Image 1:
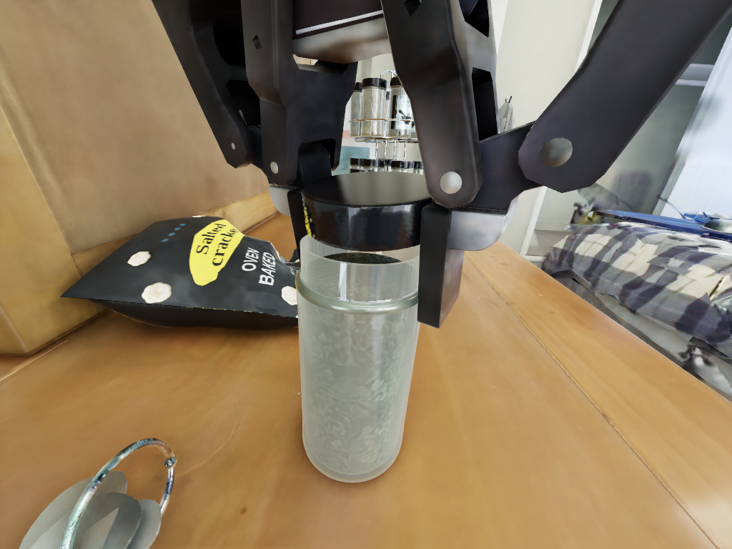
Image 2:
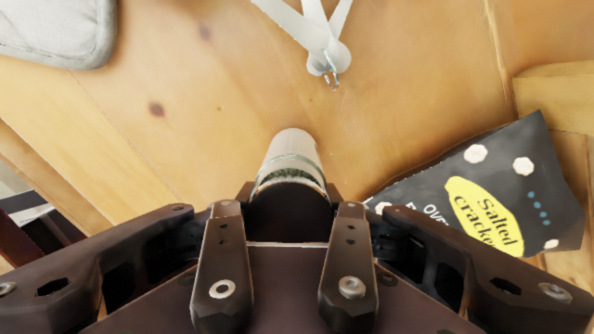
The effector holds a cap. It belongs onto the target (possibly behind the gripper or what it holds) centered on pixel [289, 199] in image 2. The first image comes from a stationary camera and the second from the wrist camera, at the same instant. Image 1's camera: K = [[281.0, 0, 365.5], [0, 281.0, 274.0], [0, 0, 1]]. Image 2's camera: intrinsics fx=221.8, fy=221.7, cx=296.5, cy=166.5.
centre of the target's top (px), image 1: [363, 242]
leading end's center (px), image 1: [374, 222]
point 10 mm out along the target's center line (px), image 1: [365, 211]
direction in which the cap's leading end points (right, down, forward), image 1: [0.03, 0.86, 0.51]
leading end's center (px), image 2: [289, 214]
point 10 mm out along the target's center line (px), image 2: [289, 209]
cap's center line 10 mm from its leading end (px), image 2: [289, 223]
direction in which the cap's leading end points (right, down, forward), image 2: [0.00, -0.23, 0.97]
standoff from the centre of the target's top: 5.4 mm
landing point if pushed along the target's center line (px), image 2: [290, 209]
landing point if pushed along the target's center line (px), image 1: [373, 238]
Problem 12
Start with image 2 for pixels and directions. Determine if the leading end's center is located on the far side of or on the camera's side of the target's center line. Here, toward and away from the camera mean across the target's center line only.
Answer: far side
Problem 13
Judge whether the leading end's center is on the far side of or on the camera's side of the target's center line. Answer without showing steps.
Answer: far side
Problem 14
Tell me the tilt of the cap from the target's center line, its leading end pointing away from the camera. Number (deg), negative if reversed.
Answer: +8.8
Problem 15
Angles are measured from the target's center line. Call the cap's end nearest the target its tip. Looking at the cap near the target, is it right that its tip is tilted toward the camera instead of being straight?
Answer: No
